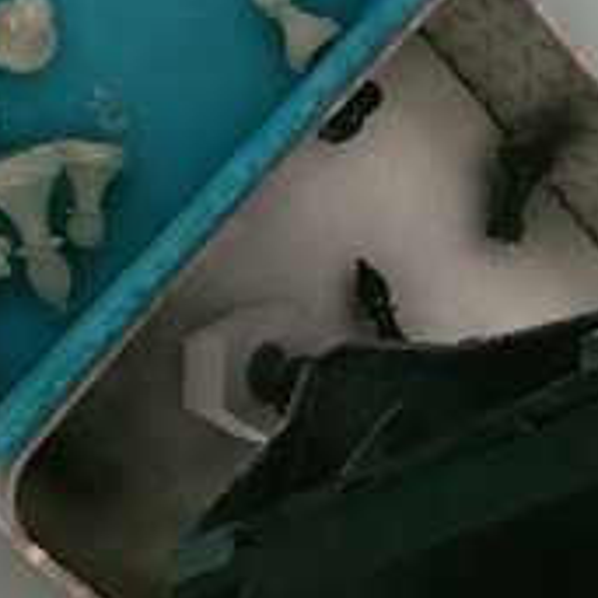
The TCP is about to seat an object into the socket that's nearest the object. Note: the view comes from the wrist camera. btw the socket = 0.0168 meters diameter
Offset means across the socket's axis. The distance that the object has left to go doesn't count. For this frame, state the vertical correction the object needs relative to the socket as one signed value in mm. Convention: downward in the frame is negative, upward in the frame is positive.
+3.2 mm

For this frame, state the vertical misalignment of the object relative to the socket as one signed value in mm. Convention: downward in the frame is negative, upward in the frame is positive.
-3.2 mm

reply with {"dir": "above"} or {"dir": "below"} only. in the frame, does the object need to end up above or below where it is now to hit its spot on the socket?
{"dir": "above"}

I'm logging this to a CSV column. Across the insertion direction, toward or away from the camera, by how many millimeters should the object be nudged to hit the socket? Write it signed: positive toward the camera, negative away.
4.6

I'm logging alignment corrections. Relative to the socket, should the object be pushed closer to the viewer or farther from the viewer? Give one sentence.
It should be pushed closer to the viewer.

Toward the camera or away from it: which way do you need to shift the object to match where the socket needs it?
Toward
